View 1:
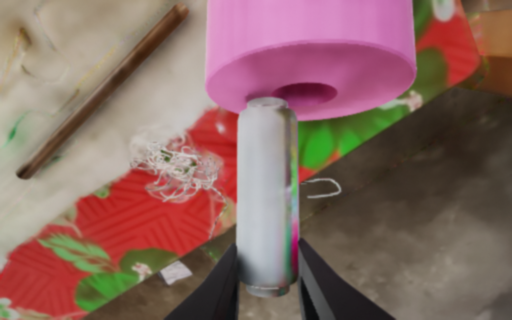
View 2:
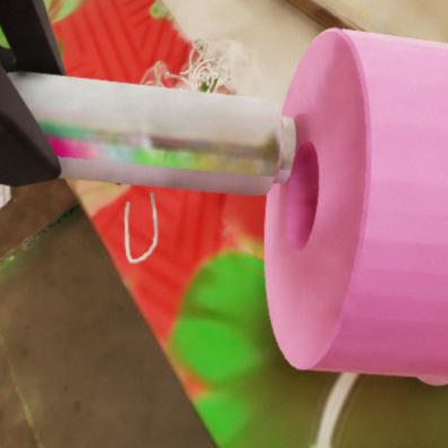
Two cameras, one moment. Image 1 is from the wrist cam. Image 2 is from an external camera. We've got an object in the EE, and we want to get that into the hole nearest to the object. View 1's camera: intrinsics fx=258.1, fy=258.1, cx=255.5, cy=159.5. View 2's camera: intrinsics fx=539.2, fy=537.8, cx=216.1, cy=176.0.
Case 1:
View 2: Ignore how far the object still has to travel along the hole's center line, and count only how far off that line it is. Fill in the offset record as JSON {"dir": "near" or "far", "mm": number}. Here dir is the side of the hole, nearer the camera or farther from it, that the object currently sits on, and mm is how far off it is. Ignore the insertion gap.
{"dir": "far", "mm": 11}
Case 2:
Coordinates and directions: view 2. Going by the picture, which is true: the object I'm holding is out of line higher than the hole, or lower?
higher
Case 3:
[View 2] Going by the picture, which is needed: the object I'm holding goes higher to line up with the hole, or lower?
lower
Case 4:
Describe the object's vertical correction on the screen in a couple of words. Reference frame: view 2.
Move it down
